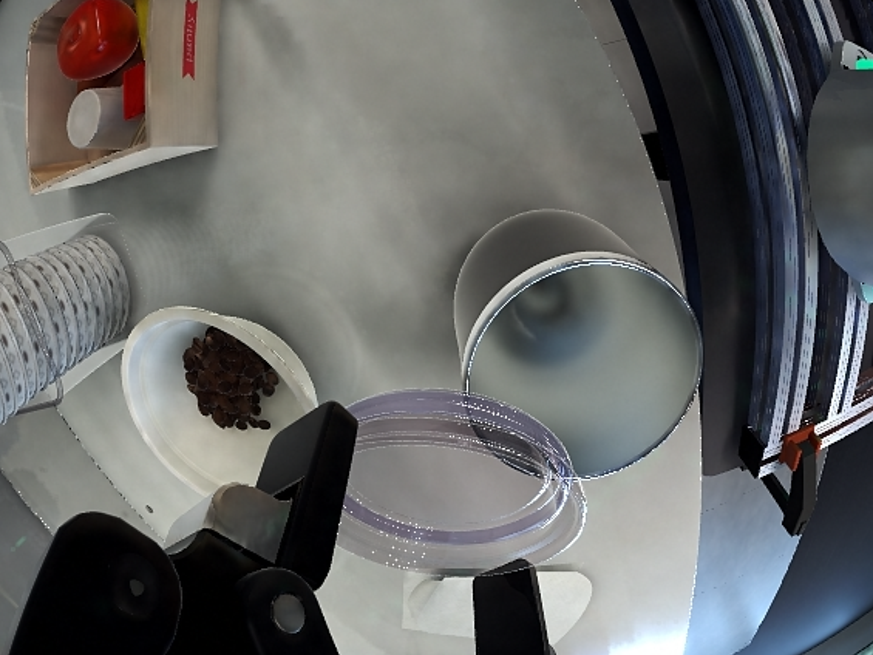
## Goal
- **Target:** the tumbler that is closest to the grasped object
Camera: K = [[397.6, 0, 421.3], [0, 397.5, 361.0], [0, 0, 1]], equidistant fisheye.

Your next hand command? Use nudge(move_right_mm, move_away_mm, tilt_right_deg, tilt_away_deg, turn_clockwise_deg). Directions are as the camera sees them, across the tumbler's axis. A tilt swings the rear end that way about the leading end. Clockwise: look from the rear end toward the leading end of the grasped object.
nudge(47.2, -8.6, 4, -12, 0)
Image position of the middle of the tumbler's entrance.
(591, 387)
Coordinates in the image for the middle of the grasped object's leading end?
(441, 474)
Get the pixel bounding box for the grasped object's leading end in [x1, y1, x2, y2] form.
[322, 386, 565, 527]
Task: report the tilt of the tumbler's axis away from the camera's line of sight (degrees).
35°
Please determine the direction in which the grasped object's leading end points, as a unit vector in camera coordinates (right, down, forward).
[0.13, -0.65, 0.75]
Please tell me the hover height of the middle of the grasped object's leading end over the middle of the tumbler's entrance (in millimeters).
18.7 mm
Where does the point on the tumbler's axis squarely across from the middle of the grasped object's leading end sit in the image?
(608, 423)
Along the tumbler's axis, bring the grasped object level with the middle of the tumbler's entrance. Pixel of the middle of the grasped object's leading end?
(445, 434)
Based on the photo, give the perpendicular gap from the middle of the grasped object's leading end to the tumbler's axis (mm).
48.0 mm
